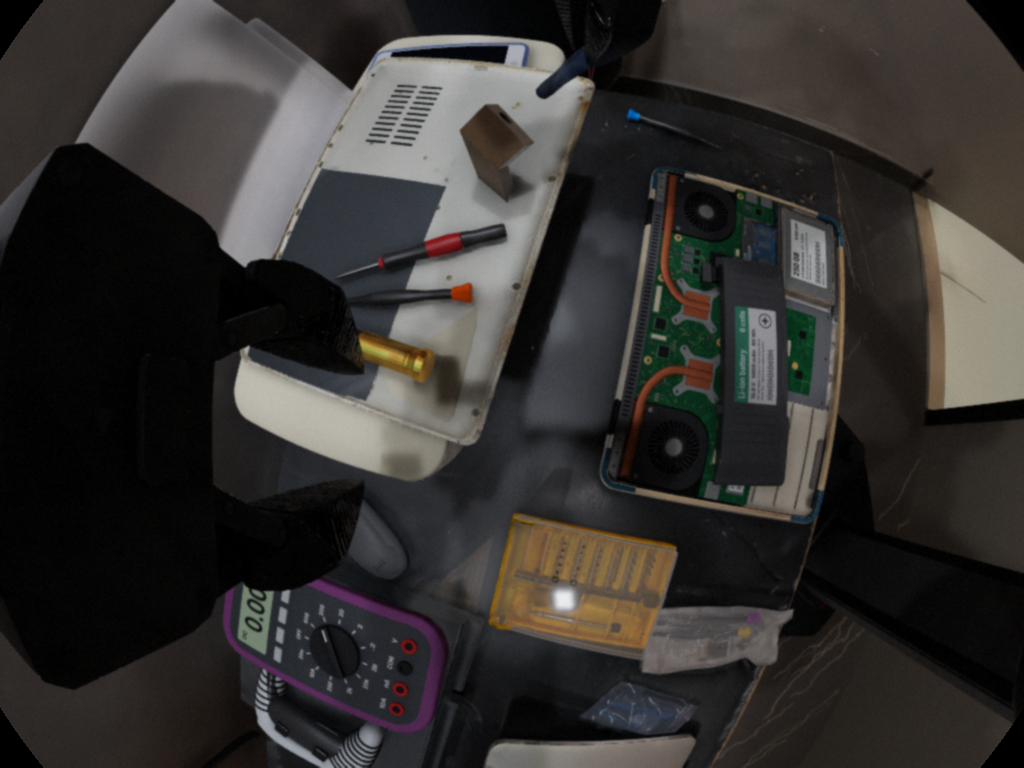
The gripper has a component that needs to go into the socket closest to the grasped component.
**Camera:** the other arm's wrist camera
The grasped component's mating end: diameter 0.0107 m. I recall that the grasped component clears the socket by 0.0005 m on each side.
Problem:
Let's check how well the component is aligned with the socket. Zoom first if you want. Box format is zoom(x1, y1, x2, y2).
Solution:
zoom(470, 40, 600, 170)
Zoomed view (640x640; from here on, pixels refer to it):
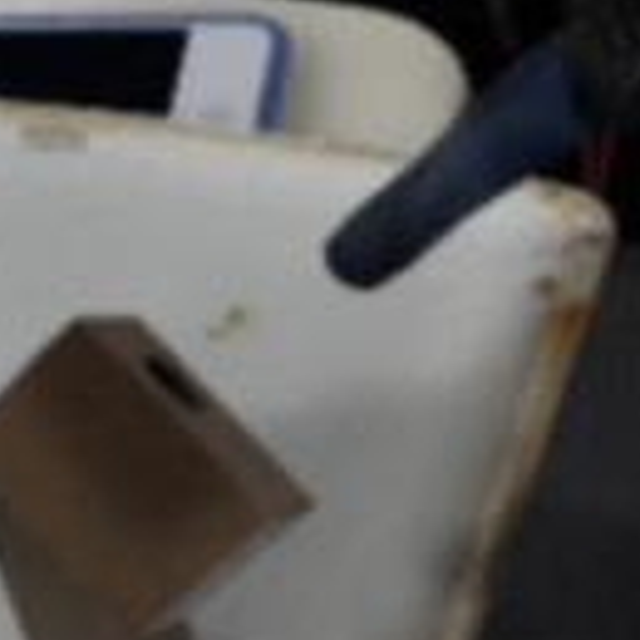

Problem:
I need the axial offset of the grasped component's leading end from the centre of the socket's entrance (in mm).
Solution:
26.6

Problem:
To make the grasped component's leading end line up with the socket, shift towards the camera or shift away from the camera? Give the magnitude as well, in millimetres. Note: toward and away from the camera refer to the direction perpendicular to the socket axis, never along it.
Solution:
Can't tell exactly from this view: somewhere between 11.0 mm towards and 1.0 mm away. A closer look or another angle would help.

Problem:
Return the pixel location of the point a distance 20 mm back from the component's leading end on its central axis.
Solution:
x=448, y=183

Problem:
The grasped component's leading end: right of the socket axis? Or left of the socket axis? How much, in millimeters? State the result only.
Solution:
3.8 mm right

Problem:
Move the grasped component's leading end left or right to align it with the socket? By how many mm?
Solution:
3.8 mm left

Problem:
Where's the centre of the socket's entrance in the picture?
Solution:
x=175, y=385

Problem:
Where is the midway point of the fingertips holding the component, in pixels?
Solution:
x=582, y=93

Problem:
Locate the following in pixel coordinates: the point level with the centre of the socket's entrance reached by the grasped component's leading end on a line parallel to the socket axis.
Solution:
x=197, y=401

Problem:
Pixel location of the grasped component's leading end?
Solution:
x=337, y=276

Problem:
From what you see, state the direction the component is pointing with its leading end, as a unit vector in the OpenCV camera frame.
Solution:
[-0.70, 0.42, 0.58]

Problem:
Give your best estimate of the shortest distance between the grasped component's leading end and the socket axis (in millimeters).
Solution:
4.2
